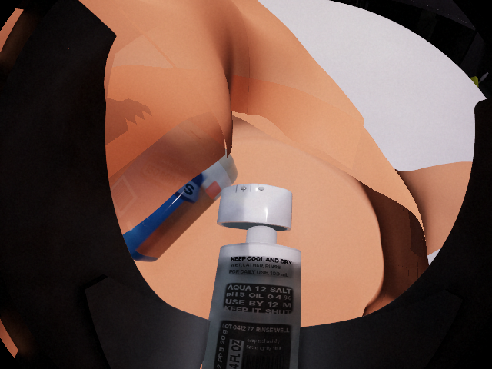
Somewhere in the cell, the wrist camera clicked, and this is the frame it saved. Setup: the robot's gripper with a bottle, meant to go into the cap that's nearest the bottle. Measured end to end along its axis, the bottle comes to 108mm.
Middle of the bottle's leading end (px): (261, 232)
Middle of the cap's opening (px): (253, 226)
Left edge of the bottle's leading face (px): (246, 231)
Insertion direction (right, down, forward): [0.10, -0.92, 0.38]
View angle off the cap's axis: 80 degrees
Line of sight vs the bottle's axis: 64 degrees
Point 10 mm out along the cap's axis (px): (251, 243)
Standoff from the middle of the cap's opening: 3.5 mm
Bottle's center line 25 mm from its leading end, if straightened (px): (258, 274)
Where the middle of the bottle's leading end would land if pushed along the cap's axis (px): (262, 226)

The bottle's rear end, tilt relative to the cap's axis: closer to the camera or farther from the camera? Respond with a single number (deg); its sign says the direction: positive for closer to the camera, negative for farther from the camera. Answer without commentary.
17

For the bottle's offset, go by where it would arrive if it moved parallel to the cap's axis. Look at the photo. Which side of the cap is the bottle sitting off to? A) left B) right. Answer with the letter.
B

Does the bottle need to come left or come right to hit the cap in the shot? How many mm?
Left, 5.3 mm

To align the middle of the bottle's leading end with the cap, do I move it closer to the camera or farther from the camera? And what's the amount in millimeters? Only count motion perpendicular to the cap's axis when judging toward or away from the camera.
Hard to tell from this view: somewhere between 7.0 mm closer and 8.0 mm farther. A closer look or another angle would help.
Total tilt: 17 degrees
